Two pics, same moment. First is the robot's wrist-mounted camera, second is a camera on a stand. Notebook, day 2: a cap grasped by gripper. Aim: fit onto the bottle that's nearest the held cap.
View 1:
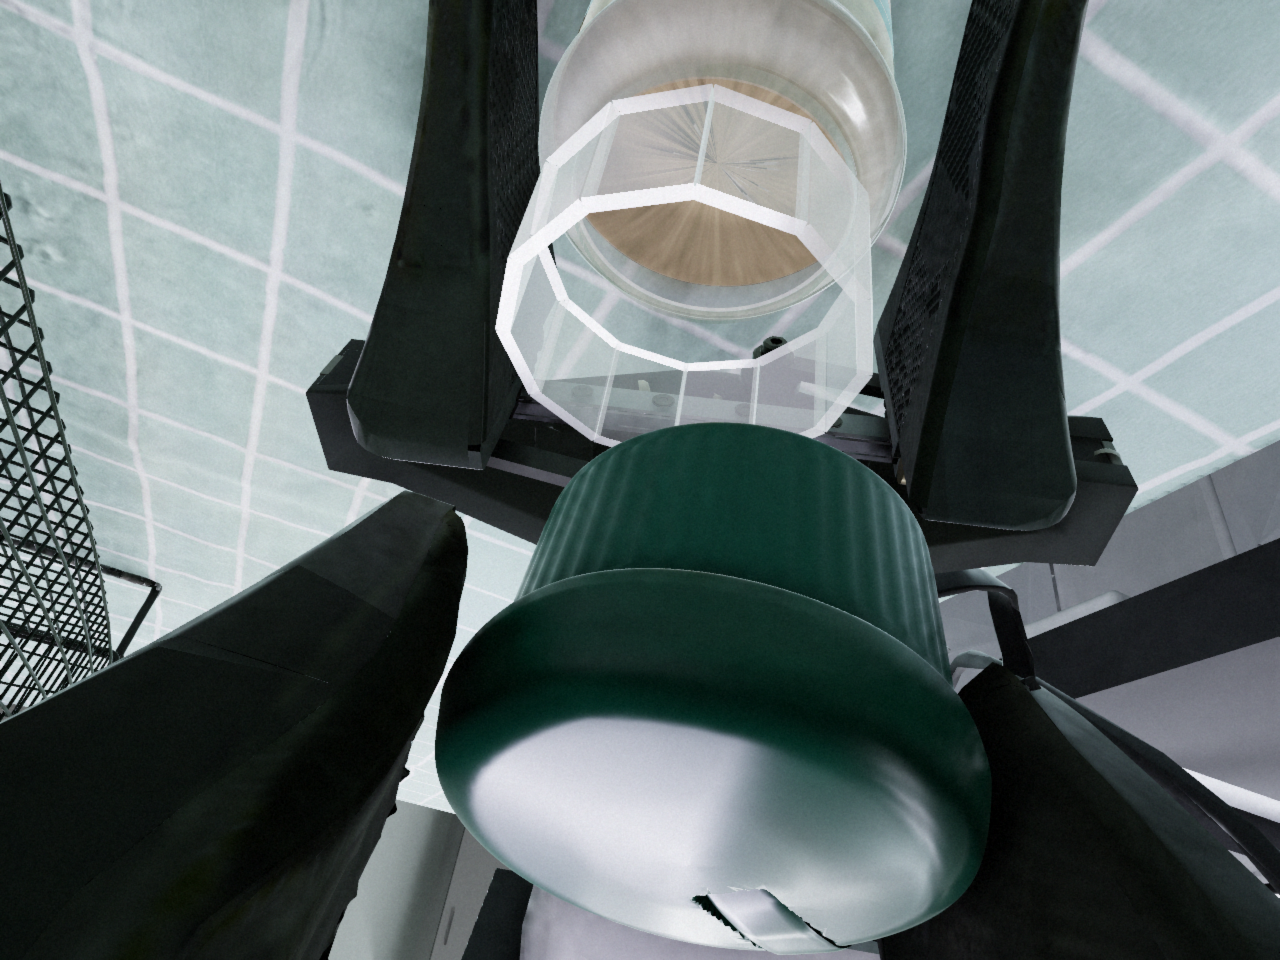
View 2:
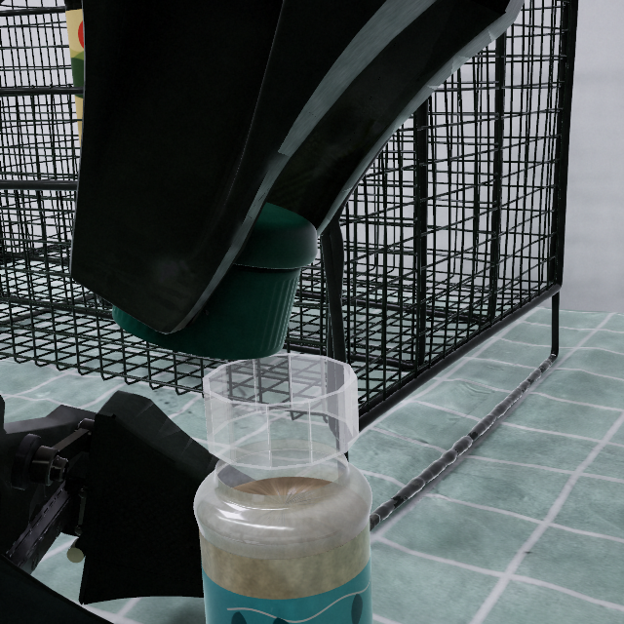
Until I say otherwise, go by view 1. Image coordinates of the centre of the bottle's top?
(679, 353)

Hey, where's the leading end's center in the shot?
(730, 576)

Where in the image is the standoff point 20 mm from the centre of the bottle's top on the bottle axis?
(642, 562)

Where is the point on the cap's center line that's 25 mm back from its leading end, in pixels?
(694, 861)

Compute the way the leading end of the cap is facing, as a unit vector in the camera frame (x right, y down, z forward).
[0.18, -0.62, 0.76]

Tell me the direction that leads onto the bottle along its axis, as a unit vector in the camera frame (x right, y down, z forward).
[0.15, -0.81, 0.57]

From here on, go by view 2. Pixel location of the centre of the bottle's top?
(278, 377)

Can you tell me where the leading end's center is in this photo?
(198, 328)

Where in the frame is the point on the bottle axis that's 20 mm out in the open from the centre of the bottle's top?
(273, 280)

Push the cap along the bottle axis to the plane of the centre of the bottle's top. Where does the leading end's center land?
(203, 389)

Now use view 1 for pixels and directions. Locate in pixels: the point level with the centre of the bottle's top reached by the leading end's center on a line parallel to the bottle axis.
(741, 463)

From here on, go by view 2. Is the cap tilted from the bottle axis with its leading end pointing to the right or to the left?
left

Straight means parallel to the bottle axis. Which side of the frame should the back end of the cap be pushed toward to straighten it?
Left

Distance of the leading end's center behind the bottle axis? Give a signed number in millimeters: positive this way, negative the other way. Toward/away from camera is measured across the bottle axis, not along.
-3.8

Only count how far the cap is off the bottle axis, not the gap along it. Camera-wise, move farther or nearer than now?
Farther

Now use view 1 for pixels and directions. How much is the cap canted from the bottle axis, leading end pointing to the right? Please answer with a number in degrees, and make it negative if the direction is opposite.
1.9

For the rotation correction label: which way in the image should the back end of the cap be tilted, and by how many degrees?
Right, 1.9°

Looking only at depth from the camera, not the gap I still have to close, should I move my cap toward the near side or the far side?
Toward the near side.

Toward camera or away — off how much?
13.9 mm away from the camera.
